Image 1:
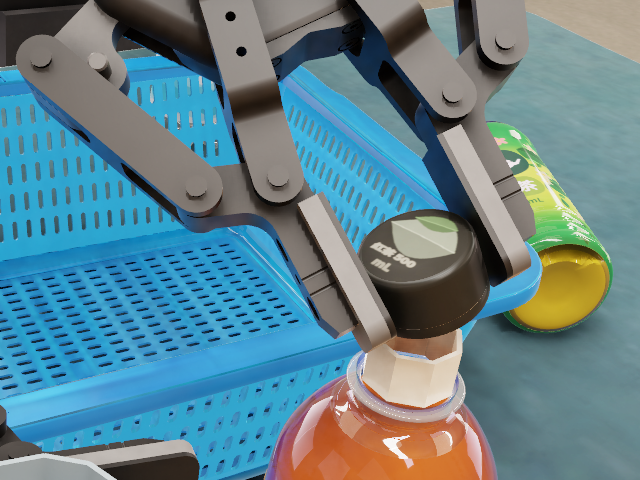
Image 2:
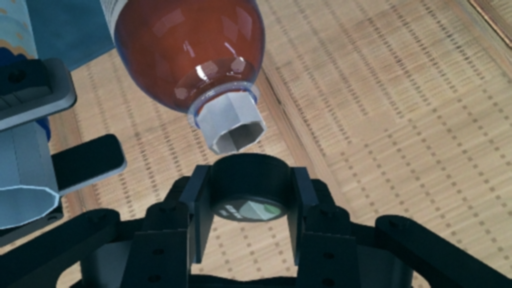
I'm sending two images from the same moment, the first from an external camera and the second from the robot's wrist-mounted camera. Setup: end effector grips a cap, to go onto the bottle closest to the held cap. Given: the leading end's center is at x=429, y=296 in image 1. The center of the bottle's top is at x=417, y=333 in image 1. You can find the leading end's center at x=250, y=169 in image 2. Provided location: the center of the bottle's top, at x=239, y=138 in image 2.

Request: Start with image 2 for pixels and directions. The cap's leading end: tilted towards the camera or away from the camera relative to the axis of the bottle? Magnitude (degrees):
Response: 7° away

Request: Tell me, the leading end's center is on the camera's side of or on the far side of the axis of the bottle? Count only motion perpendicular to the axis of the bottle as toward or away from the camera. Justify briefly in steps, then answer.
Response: Image 2: leading end at x=250, y=169, bottle at x=239, y=138
Image 1: leading end at x=429, y=296, bottle at x=417, y=333
Let g be the gap along the axis, d the offset away from image 2's camera, and s the offset to the right in image 2
s ≈ -0.9 mm
In image 2 it looks 12.9 mm out along the axis: 0.91 g + 0.41 d = 12.9
In image 1 it looks 9.7 mm out along the axis: 0.82 g - 0.42 d + 0.39 s = 9.7
Solving: g = 13.3 mm, d = 2.0 mm
Answer: Far side

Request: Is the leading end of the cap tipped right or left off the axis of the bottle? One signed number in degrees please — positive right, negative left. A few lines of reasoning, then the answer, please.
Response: Leading end at x=250, y=169
10 mm back along its center line: x=250, y=194
If it were straight, that would be at x=261, y=192
The difference has a component of 10.5 px left
At about 2.65 px/mm, that's 10.5 / 2.65 = 4.0 mm
Its rear end leans asin(4.0 / 10) = 24° that way, so its leading end points right
Answer: 24
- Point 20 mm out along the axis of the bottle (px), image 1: x=432, y=269
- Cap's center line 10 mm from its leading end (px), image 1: x=420, y=266
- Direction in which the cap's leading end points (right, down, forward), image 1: [0.27, 0.76, 0.59]
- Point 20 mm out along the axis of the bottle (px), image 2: x=259, y=182
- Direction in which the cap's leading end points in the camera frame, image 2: [0.01, -0.88, 0.47]
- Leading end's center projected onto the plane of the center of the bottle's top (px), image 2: x=237, y=141
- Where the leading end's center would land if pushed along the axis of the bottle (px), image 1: x=419, y=339

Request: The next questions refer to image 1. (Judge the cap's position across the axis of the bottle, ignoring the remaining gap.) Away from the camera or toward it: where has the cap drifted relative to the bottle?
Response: Toward it

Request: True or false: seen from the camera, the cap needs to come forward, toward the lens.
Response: False
